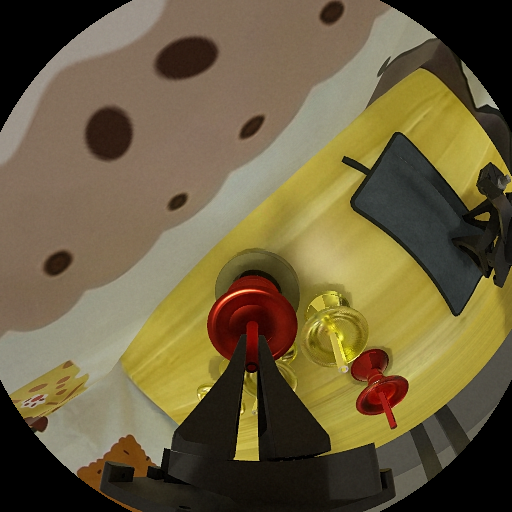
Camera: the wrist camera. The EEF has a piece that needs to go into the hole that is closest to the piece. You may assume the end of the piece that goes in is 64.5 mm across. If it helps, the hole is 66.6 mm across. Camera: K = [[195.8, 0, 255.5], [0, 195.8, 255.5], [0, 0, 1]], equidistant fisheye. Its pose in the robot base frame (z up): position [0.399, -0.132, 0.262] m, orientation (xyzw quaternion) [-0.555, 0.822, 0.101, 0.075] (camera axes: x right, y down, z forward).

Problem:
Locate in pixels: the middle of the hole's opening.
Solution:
(255, 296)
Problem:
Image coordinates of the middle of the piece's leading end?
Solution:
(252, 302)
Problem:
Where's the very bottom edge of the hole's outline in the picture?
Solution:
(255, 321)
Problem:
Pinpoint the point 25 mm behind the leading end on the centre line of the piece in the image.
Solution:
(252, 309)
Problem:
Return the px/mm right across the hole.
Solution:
0.8
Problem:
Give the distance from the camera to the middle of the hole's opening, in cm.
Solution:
24.0 cm
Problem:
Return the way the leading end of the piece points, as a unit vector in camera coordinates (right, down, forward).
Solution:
[-0.01, -0.06, 1.00]
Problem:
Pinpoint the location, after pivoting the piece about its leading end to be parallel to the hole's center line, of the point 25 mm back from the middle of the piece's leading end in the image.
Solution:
(246, 309)
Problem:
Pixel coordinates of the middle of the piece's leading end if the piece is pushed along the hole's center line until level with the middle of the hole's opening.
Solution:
(255, 299)
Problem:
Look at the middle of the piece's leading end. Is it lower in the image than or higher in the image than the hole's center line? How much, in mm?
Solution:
3.6 mm lower
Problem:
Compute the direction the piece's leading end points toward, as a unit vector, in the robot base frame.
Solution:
[0.07, 0.24, -0.97]
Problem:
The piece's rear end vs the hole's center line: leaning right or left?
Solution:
right
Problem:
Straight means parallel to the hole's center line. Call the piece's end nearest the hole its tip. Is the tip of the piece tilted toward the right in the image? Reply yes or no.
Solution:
no
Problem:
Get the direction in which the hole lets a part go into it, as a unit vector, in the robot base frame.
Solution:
[0.00, 0.00, -1.00]
